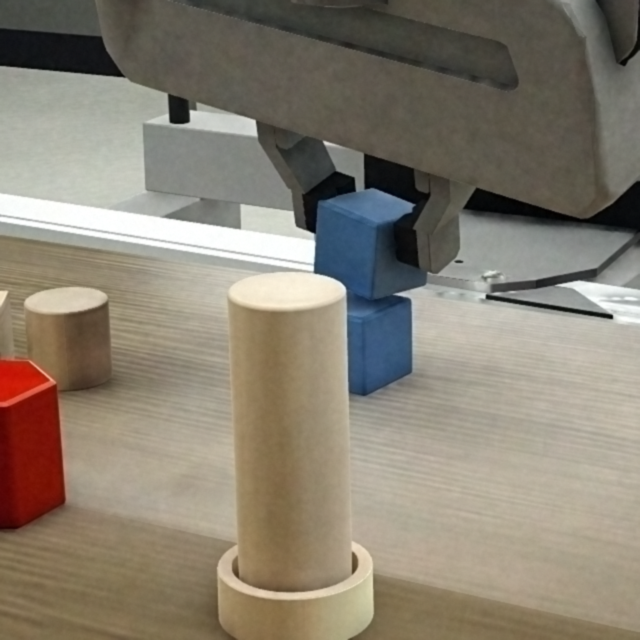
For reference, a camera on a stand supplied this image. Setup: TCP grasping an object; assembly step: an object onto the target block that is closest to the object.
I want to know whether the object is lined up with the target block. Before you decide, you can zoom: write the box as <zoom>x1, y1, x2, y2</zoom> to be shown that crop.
<zoom>280, 160, 560, 440</zoom>
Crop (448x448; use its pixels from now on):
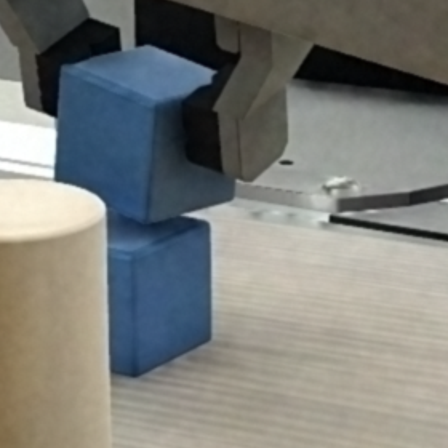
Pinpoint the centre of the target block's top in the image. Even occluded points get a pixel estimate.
(119, 225)
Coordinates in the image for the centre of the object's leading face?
(143, 193)
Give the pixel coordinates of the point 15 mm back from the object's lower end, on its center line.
(150, 128)
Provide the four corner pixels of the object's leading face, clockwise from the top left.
(50, 184), (140, 160), (236, 202), (146, 227)
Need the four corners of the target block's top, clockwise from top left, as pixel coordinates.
(24, 231), (106, 197), (212, 218), (132, 254)
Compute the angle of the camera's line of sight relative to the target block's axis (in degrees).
72
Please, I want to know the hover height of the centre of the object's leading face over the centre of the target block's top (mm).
5
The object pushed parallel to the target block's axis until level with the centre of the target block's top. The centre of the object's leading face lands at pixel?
(143, 214)
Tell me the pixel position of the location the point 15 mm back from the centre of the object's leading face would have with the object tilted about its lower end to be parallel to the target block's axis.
(142, 126)
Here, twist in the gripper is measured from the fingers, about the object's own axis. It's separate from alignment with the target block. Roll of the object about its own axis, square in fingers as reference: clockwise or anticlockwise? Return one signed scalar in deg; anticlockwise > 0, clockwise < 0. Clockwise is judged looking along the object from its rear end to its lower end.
-9
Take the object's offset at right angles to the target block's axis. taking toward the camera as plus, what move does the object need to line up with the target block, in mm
+8 mm
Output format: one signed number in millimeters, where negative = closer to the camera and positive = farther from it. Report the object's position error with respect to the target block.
8
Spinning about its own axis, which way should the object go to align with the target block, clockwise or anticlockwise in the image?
It should go anticlockwise.
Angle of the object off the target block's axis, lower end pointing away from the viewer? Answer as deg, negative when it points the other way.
3
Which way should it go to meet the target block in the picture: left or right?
Left
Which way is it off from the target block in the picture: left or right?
Right
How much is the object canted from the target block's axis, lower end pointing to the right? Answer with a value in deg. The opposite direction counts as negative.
-6
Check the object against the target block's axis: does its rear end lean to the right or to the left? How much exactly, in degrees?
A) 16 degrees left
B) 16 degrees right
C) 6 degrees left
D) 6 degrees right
D
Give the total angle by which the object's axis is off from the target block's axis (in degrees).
7
